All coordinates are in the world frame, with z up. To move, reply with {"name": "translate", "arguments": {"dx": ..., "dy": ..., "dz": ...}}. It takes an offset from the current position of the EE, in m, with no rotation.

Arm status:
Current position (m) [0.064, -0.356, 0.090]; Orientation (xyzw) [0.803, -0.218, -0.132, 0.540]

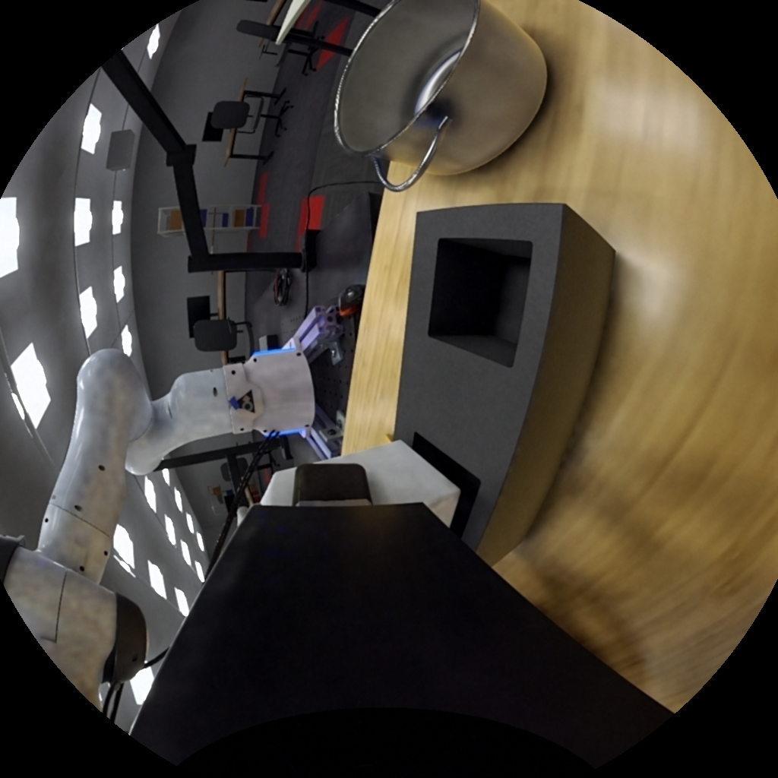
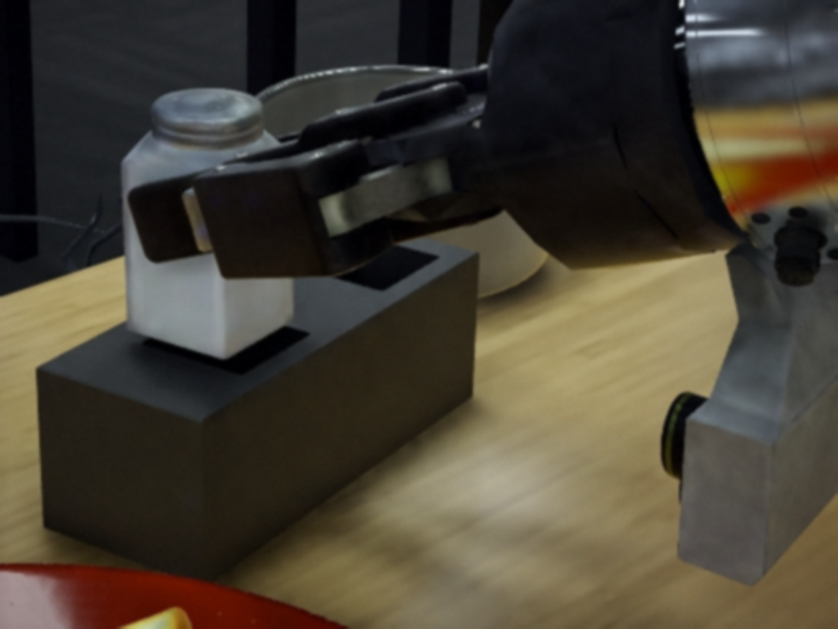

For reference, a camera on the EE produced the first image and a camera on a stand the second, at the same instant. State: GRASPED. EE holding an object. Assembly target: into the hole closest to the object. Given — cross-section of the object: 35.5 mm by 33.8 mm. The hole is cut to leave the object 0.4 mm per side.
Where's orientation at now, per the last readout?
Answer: [0.803, -0.218, -0.132, 0.540]
